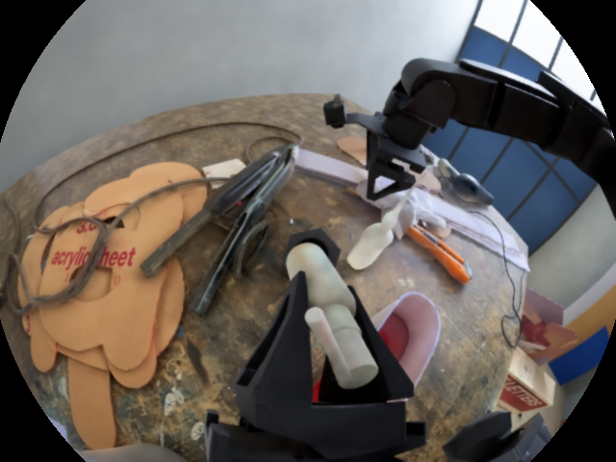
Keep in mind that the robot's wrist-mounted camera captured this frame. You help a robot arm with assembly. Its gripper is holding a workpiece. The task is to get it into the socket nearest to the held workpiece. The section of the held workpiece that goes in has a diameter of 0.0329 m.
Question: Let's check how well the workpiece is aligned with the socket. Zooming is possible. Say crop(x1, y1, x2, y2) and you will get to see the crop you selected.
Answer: crop(190, 190, 410, 410)
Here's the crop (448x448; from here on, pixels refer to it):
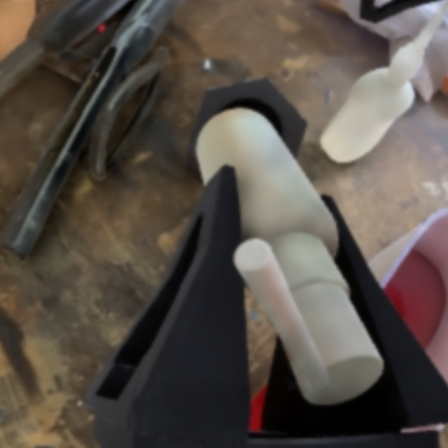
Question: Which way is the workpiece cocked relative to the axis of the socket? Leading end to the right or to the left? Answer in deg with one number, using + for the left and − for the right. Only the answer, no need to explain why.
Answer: 8
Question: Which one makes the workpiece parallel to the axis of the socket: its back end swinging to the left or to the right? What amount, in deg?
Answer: Left, 8 deg
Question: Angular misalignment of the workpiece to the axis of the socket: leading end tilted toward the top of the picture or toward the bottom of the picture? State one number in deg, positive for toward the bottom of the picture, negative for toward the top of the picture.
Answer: -17
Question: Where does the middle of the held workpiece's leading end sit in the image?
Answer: (236, 144)
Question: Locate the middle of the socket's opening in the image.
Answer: (248, 136)
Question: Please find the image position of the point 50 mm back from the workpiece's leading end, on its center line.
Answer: (265, 210)
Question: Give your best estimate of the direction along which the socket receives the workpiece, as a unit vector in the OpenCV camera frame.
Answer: [-0.06, 0.00, 1.00]
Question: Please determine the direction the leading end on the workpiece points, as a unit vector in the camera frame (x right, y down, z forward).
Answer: [-0.19, -0.29, 0.94]
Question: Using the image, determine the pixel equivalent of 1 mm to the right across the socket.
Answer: 2.3
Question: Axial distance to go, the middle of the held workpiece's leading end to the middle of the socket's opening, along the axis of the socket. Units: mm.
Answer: Hard to tell from nearly end-on: roughly 7 to 28 mm. A side view would help.
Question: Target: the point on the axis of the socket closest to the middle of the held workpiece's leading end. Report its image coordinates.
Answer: (250, 140)
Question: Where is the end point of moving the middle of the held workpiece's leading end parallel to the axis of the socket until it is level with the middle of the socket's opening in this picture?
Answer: (234, 140)
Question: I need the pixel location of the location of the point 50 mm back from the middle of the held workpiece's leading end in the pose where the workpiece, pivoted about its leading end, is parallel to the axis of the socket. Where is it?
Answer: (244, 166)
